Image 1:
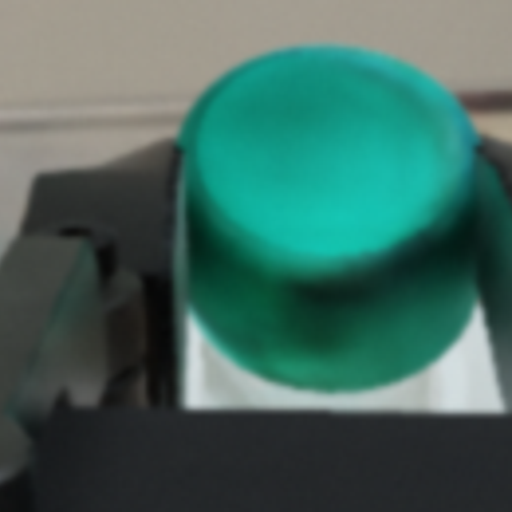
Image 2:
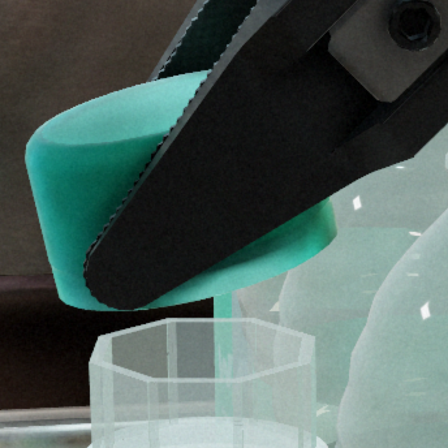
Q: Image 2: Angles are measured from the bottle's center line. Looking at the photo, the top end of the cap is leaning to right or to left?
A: left
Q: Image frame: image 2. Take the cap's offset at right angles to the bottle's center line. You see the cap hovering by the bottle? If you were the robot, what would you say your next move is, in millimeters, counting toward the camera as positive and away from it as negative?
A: +0.9 mm
